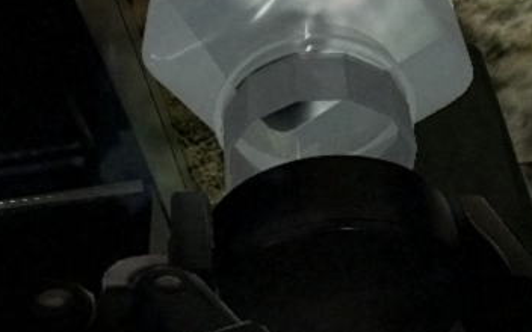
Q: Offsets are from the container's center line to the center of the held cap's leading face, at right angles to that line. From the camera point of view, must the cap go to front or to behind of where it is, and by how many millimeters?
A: To behind, 7.9 mm

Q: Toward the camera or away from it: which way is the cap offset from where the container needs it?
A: Toward
